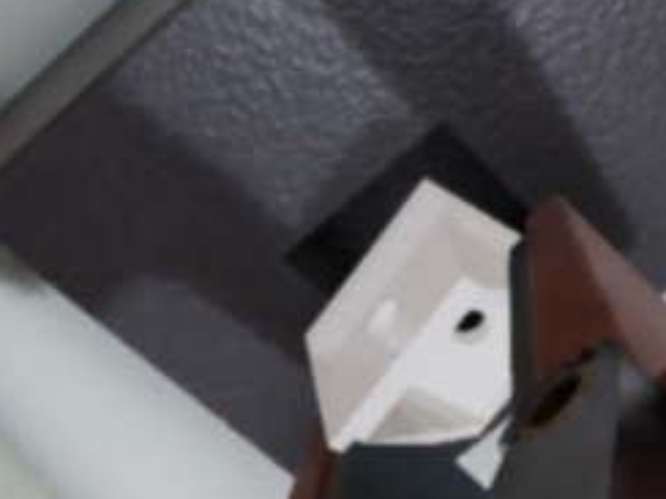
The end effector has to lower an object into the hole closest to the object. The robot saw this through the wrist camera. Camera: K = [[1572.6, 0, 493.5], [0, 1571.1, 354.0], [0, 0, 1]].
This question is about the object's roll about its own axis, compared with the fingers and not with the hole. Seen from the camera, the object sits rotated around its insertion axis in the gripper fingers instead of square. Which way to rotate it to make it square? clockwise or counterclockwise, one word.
clockwise

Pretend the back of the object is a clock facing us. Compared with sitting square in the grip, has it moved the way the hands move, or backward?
It has moved backward, 9°.

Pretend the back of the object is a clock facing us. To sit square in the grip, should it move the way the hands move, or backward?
It should move the way the hands move, 9°.

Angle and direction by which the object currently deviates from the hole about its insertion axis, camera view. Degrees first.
13° counterclockwise

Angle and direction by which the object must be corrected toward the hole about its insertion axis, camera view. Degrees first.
13° clockwise

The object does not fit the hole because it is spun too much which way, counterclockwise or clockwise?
counterclockwise

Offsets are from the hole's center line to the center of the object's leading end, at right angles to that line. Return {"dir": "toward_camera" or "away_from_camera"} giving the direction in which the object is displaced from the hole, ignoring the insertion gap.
{"dir": "away_from_camera"}

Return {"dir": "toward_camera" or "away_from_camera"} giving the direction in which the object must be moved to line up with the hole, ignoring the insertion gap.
{"dir": "toward_camera"}

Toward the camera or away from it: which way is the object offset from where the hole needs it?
Away
